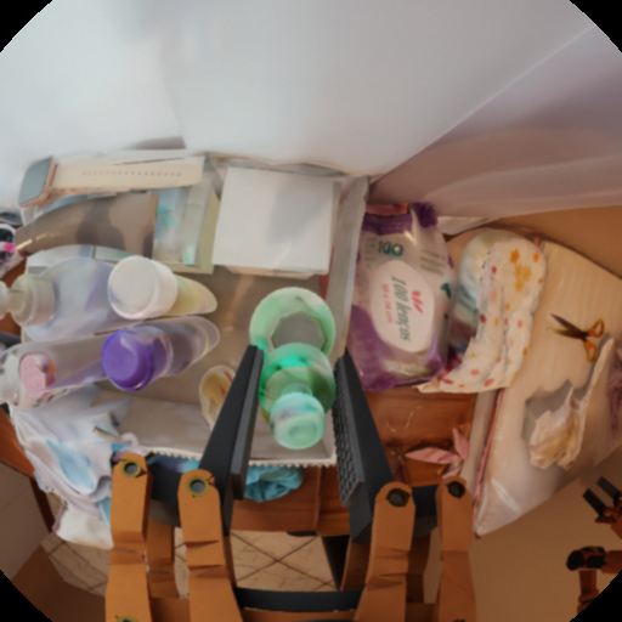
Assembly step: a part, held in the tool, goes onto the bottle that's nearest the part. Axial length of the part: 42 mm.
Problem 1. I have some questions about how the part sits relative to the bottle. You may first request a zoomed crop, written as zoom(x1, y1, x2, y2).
zoom(200, 310, 370, 480)
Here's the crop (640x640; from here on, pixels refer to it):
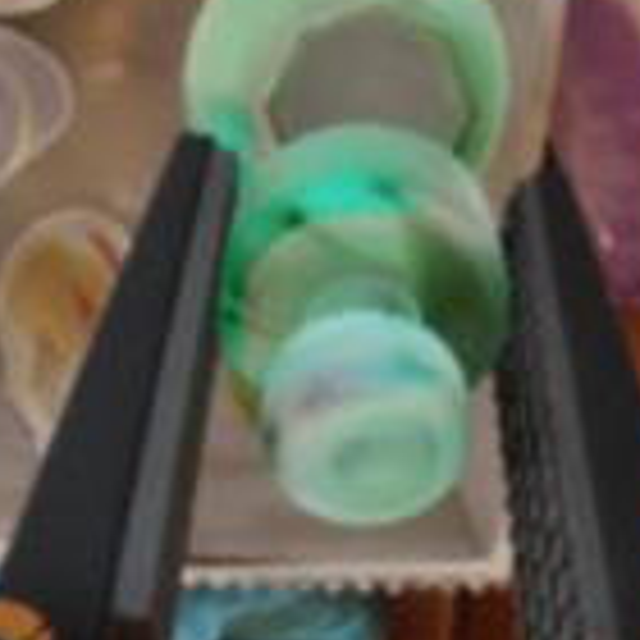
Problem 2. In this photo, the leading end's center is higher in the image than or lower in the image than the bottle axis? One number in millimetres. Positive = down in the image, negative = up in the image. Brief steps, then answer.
Leading end at [363, 247], bottle at [374, 110]
Gap along the axis ≈ 6.8 mm
Pushed straight on, it lands at [358, 234]
Its miss has a component of 123.7 px down in the image
Scale that way ≈ 7.5 px/mm
Offset = 123.7 / 7.5 = 16.5 mm
=> +16.5
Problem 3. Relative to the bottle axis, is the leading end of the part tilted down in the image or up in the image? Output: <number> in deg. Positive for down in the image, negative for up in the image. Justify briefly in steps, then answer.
Leading end at [363, 247]
30 mm back along its center line: [364, 385]
If it were straight, that would be at [395, 321]
The difference has a component of 65.6 px down in the image
At about 9.34 px/mm, that's 65.6 / 9.34 = 7.0 mm
Its tail end leans asin(7.0 / 30) = 13° that way, so its leading end points up in the image
=> -13
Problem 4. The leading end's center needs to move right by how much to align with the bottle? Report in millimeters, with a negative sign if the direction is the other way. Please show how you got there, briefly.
Leading end at [363, 247], bottle at [374, 110]
Gap along the axis ≈ 6.8 mm
Pushed straight on, it lands at [358, 234]
Its miss has a component of 17.2 px left
Scale that way ≈ 7.61 px/mm
Offset = 17.2 / 7.61 = 2.3 mm
=> +2.3
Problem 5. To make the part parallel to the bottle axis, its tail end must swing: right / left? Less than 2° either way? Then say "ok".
right
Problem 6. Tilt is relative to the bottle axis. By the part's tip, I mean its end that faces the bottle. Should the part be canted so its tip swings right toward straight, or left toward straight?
Left
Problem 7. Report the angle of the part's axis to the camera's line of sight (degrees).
28
